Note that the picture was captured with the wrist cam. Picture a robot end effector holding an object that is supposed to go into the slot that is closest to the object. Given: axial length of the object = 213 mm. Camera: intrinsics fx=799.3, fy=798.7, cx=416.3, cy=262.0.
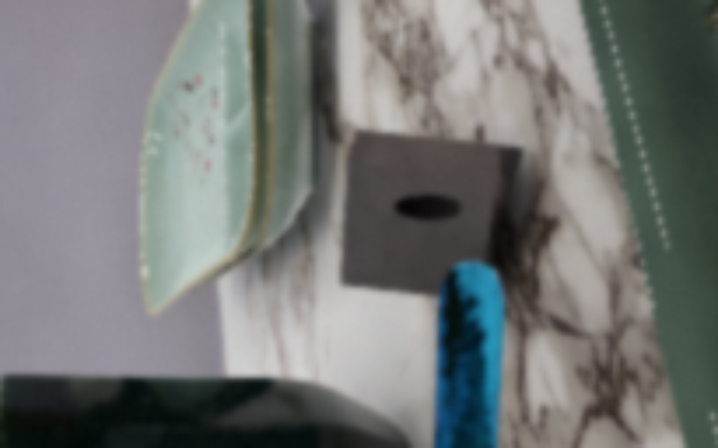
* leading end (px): [472, 263]
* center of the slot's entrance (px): [428, 207]
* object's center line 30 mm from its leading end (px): [471, 383]
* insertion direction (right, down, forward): [0.07, -0.52, 0.85]
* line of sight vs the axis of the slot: 28 degrees
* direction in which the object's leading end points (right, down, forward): [0.06, -0.65, 0.76]
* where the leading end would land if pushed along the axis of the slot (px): [473, 205]
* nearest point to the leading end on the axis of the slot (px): [421, 265]

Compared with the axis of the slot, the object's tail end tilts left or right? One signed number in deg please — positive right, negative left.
1

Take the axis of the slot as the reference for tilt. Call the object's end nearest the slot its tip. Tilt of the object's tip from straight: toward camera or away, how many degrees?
Toward, 9°

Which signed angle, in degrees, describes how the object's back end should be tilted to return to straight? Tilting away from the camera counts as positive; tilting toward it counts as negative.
-9°

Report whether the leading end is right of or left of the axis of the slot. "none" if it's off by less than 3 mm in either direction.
right

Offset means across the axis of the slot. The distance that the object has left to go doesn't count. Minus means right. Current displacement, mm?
-10 mm
